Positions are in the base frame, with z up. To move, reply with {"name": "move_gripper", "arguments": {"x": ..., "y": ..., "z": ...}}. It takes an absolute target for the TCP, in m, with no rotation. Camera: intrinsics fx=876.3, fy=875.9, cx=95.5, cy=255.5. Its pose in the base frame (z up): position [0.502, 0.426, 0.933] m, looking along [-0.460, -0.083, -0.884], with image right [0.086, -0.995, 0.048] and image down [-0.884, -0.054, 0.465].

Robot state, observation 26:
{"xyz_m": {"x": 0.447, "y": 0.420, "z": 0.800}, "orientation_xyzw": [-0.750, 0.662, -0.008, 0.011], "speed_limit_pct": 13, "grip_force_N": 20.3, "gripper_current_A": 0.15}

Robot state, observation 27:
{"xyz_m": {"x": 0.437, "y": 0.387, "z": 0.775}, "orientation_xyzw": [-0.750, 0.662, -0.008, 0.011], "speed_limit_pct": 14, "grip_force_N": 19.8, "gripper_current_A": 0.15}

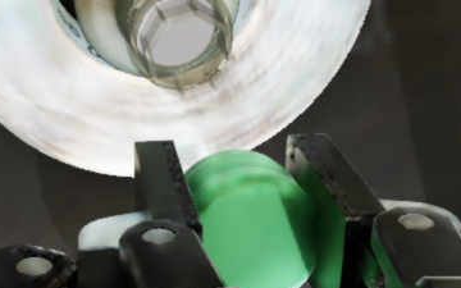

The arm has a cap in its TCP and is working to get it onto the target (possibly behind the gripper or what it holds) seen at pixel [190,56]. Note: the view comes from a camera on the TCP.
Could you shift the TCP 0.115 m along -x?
{"name": "move_gripper", "arguments": {"x": 0.322, "y": 0.387, "z": 0.775}}
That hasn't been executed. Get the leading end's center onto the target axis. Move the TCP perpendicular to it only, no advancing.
{"name": "move_gripper", "arguments": {"x": 0.457, "y": 0.392, "z": 0.775}}
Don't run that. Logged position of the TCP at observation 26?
{"x": 0.447, "y": 0.420, "z": 0.800}
